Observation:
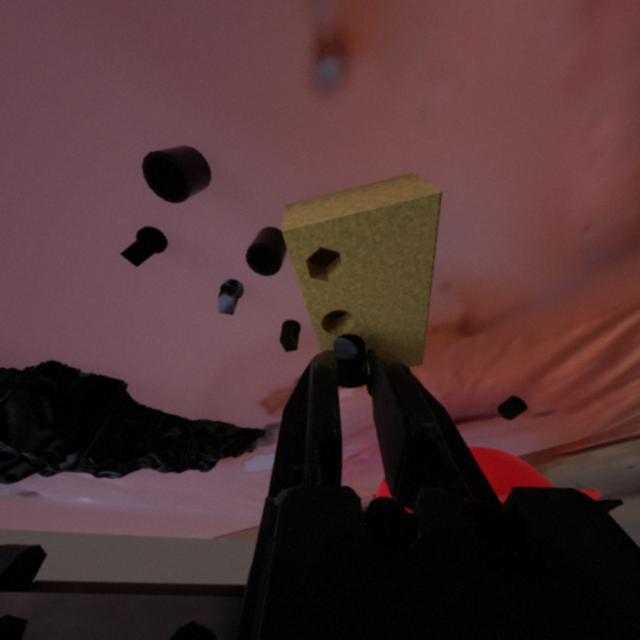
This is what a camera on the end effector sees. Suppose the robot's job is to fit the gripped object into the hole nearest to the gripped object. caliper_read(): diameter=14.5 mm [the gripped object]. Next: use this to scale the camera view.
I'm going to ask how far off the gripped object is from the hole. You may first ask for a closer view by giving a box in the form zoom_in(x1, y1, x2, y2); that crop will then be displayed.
zoom_in(290, 300, 390, 400)
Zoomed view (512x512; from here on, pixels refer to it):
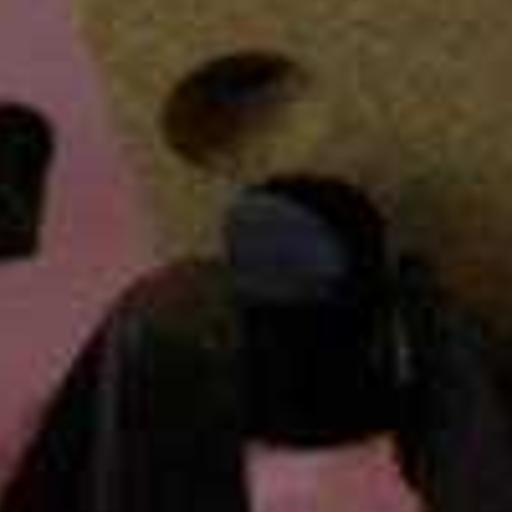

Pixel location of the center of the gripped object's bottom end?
(299, 203)

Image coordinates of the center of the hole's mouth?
(245, 117)

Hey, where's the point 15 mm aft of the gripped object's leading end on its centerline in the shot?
(308, 355)

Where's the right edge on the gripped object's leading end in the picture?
(375, 197)

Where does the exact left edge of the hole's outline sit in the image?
(161, 132)

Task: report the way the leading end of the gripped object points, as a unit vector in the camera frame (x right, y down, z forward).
[0.03, -0.78, 0.63]

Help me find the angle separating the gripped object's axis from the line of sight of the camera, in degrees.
56

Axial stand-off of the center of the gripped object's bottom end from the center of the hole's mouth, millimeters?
6.4 mm

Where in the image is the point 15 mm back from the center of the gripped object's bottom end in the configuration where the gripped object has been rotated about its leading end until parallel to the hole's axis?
(326, 338)

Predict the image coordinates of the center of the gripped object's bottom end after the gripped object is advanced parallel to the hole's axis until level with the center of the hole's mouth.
(289, 154)

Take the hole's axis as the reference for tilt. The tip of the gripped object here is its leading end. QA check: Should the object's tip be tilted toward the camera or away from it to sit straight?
The tip should be tilted 8° away from the camera.

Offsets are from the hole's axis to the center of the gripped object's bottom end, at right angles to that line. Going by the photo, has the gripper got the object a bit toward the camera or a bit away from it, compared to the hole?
A bit away from the camera, 5.6 mm.

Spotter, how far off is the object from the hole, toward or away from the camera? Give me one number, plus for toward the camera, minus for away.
-5.6 mm

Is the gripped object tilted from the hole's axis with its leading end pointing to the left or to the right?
right

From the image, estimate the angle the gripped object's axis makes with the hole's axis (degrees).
11
